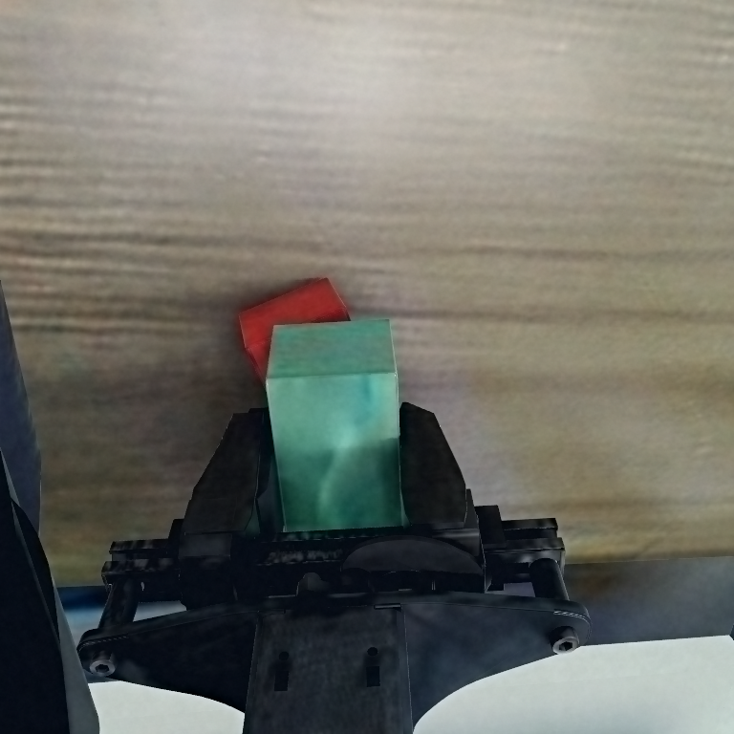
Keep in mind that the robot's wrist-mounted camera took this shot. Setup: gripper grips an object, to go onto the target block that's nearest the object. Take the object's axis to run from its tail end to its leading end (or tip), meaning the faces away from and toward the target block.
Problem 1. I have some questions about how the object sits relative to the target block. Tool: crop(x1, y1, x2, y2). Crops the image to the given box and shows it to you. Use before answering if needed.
crop(130, 210, 500, 580)
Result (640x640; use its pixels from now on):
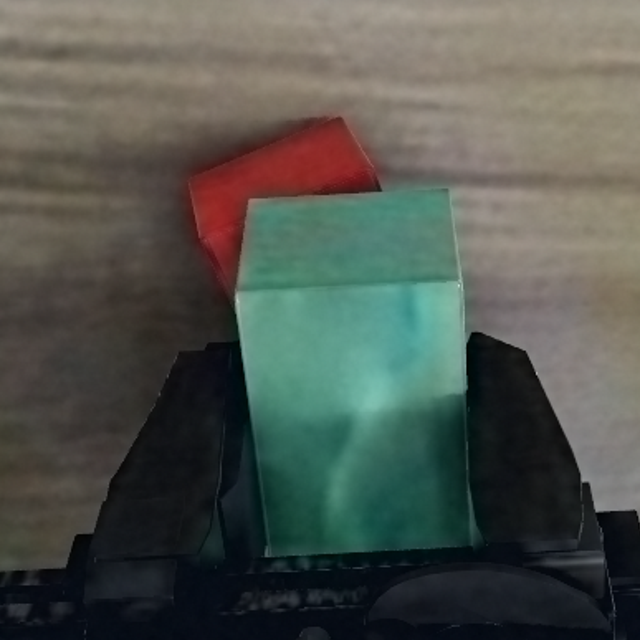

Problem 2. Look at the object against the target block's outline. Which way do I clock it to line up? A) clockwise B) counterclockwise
B

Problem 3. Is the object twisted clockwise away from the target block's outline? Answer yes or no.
Yes

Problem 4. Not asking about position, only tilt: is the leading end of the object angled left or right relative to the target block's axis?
right

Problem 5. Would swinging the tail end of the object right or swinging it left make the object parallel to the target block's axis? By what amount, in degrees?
12 degrees right

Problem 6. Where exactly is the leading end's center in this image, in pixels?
(362, 361)

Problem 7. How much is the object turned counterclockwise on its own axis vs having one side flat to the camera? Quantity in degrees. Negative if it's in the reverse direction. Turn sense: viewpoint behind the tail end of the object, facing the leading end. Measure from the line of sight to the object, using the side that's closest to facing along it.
4

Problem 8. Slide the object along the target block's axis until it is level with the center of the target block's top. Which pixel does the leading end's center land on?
(354, 341)

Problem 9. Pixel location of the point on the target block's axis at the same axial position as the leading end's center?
(362, 377)

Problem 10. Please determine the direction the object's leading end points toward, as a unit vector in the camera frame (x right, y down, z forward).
[-0.03, -0.48, 0.88]

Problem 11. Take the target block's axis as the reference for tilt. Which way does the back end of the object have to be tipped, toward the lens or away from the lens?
Toward the lens

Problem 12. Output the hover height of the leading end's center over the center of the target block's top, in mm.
7.7

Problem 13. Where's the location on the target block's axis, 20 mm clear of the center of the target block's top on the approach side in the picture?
(377, 412)

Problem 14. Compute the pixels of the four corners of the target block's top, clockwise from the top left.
(197, 238), (373, 163), (493, 461), (337, 530)

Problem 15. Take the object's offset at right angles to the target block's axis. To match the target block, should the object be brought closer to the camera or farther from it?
Farther

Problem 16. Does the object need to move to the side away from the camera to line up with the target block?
Yes
